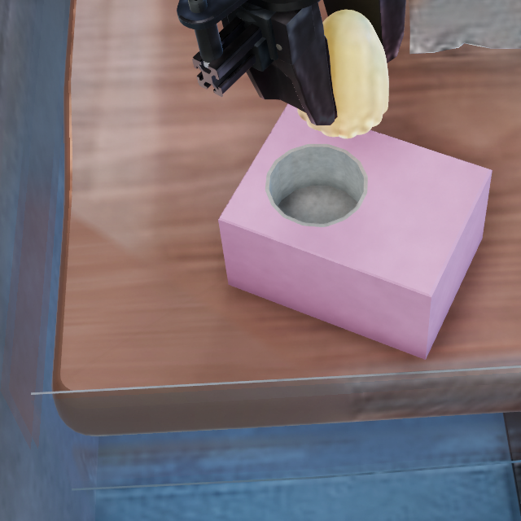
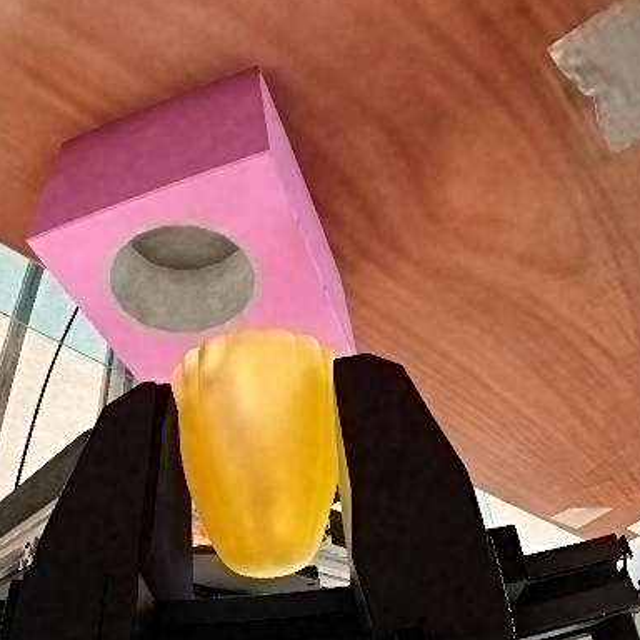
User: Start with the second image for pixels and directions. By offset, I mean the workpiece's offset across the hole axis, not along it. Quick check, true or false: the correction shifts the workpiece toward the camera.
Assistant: False
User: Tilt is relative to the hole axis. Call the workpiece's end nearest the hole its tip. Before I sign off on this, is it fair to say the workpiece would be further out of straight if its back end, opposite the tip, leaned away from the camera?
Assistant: Yes
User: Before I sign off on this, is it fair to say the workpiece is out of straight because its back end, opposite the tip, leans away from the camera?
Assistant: Yes
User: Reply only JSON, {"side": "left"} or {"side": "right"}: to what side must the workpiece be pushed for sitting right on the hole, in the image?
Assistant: {"side": "left"}
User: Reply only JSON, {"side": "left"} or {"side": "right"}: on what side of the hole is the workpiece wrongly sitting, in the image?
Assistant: {"side": "right"}
